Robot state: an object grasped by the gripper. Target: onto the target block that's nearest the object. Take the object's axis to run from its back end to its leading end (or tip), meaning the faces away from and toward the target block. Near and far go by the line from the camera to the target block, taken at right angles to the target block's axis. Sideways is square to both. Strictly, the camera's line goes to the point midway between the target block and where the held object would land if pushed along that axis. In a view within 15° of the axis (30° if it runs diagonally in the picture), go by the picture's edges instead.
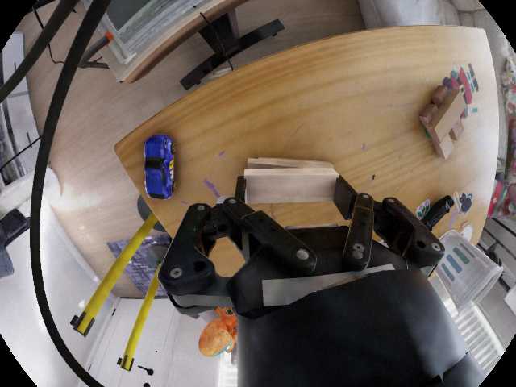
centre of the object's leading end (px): [289, 181]
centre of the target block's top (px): [288, 179]
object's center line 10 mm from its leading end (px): [291, 186]
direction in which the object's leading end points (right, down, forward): [-0.03, -0.46, 0.89]
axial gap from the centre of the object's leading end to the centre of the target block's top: 10.0 mm
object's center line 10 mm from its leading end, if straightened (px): [291, 186]
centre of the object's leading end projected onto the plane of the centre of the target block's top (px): [287, 177]
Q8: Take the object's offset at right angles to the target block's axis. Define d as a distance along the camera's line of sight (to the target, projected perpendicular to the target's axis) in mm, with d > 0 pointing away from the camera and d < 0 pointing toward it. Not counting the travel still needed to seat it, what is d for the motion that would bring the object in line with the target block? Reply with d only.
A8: 2.0
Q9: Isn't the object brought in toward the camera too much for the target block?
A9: Yes
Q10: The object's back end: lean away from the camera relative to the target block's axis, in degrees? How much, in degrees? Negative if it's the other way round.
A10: 1.6
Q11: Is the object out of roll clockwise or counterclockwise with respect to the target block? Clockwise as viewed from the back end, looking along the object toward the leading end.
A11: counterclockwise
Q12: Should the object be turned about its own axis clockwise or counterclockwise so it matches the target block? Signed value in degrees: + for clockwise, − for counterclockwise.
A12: 6.4
